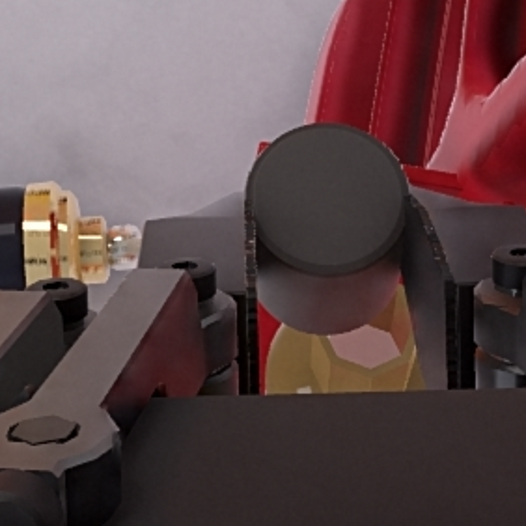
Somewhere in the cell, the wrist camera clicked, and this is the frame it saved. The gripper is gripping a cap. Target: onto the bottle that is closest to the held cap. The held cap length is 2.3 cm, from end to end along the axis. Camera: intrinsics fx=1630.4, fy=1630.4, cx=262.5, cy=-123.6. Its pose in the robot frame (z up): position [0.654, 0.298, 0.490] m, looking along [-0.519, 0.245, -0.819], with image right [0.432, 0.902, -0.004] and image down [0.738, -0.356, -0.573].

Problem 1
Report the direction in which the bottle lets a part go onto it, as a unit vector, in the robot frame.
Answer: [0.00, 0.00, -1.00]
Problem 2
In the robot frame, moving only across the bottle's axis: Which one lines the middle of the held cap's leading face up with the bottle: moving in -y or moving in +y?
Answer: +y
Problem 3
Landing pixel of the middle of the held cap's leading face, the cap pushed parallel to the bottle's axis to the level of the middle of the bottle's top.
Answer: (318, 345)
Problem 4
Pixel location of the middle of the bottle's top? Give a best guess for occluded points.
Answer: (367, 324)
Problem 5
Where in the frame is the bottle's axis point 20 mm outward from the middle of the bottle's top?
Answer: (373, 277)
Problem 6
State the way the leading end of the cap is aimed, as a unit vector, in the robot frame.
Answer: [0.01, 0.00, -1.00]
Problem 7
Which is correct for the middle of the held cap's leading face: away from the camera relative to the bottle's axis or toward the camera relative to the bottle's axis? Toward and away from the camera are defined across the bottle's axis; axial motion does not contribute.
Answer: toward
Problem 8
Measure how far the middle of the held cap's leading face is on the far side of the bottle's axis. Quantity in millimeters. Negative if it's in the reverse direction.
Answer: -4.4
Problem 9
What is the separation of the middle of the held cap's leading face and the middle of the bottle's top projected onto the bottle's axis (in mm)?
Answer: 34.7 mm
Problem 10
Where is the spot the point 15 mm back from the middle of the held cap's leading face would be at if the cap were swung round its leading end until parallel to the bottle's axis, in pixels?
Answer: (326, 220)
